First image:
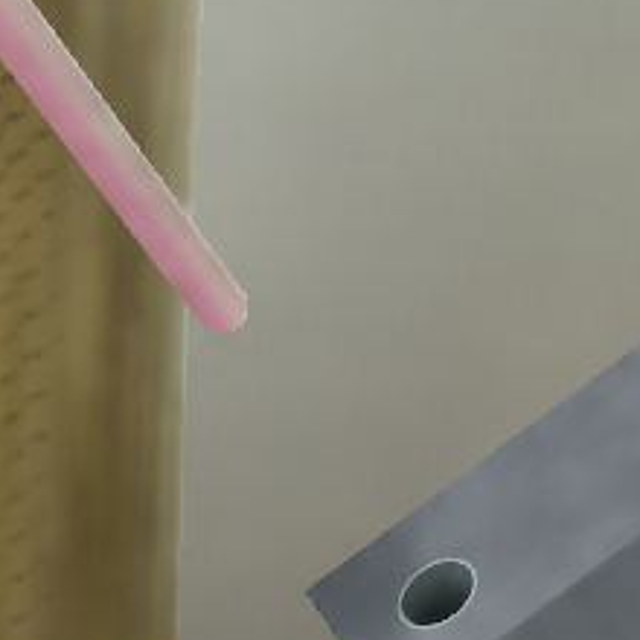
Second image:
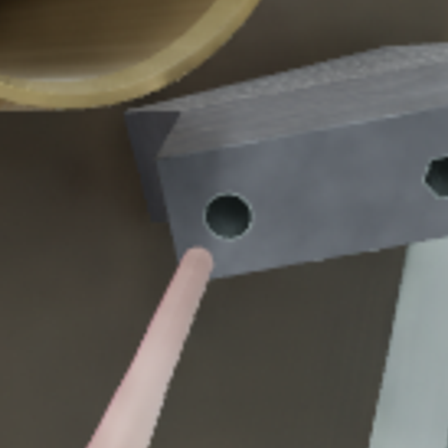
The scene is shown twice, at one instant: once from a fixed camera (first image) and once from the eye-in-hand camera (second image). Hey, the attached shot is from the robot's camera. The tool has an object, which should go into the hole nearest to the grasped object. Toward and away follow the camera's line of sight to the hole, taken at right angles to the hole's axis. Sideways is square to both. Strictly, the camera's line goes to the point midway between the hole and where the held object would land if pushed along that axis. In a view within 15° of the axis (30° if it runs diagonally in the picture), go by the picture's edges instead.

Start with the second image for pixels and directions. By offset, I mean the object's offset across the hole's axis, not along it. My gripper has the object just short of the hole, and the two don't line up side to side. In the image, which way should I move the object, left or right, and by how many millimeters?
Right, 1.9 mm

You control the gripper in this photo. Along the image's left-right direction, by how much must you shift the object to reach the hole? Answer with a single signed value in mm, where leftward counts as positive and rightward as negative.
-1.9 mm

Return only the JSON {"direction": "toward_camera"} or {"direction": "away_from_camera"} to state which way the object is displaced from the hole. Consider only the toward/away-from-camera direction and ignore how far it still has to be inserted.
{"direction": "toward_camera"}

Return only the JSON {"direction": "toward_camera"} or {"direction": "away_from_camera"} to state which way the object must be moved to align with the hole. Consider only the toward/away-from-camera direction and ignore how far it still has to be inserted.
{"direction": "away_from_camera"}

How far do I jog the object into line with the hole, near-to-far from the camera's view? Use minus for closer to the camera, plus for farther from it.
+2.7 mm
